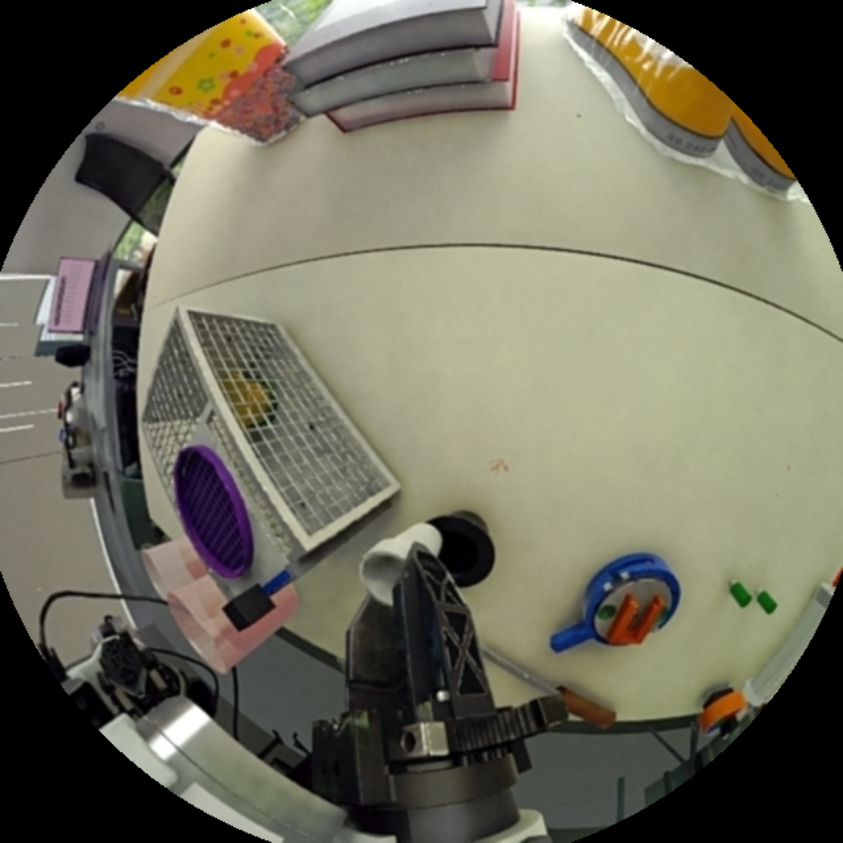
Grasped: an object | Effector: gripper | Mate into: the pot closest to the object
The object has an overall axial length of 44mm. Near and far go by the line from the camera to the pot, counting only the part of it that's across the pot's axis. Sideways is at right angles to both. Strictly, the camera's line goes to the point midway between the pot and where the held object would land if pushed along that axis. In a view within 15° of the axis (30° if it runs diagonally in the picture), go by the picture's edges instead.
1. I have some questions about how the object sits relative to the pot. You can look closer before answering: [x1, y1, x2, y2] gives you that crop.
[350, 420, 530, 600]
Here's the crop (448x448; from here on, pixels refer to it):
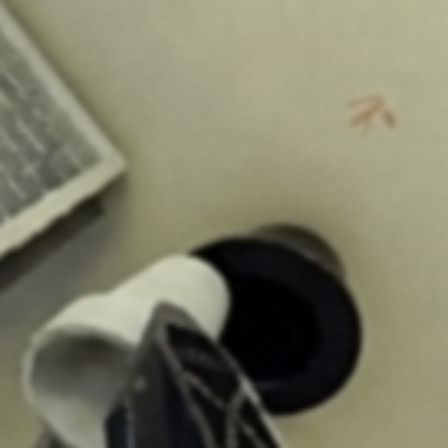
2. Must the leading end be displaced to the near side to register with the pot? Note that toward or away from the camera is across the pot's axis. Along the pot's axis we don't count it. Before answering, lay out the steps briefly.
Leading end at (186,295), pot at (255,333)
Gap along the axis ≈ 7.0 mm
Pushed straight in, it lands at (197,281)
Its miss has a component of 13.5 px to the near side
Scale that way ≈ 3.53 px/mm
Offset = 13.5 / 3.53 = 3.8 mm
Answer: No
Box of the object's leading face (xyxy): [145, 254, 229, 333]
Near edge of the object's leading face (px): (206,263)
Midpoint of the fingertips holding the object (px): (122,371)
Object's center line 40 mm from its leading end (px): (109,389)
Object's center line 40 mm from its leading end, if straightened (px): (111,387)
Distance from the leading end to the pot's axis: 18.6 mm
